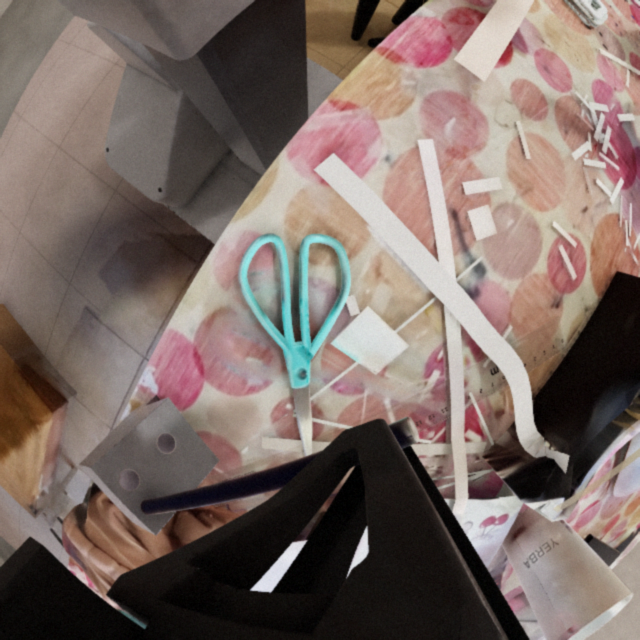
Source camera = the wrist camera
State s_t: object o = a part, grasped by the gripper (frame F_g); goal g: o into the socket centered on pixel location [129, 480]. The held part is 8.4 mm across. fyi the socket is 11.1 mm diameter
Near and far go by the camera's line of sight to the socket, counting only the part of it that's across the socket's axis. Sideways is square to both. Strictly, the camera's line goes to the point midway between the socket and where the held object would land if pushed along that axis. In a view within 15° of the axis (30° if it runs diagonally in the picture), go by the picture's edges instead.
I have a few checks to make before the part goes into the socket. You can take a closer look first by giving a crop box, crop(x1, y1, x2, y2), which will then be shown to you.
crop(90, 450, 220, 580)
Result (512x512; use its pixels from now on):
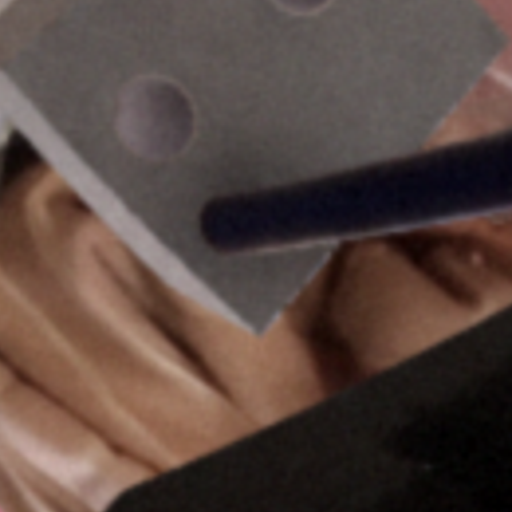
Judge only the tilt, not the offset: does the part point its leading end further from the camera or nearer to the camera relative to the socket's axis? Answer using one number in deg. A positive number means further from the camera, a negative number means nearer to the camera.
-8.3
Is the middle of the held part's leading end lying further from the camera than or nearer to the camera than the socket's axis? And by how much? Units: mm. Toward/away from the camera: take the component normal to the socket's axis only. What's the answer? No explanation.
Further, 11 mm
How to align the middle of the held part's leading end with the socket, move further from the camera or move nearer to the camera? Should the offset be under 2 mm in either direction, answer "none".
Nearer
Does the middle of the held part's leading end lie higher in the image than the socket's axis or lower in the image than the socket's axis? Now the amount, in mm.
Lower, 11 mm
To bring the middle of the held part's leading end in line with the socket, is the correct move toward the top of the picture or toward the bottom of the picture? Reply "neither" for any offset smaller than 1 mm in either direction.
Up
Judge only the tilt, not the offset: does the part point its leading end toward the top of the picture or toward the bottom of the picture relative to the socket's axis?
Down
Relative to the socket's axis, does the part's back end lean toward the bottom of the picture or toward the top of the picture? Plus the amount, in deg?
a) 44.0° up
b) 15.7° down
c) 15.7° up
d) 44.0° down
c
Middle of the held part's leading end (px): (224, 226)
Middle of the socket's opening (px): (155, 118)
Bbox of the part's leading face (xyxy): [197, 195, 251, 257]
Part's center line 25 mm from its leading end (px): (332, 207)
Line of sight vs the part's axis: 31.7°
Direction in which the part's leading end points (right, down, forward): [-0.84, 0.46, 0.30]
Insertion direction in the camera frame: [-0.75, 0.34, 0.56]
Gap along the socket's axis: 4 mm
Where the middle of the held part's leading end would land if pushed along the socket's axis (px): (213, 221)
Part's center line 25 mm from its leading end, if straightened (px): (298, 255)
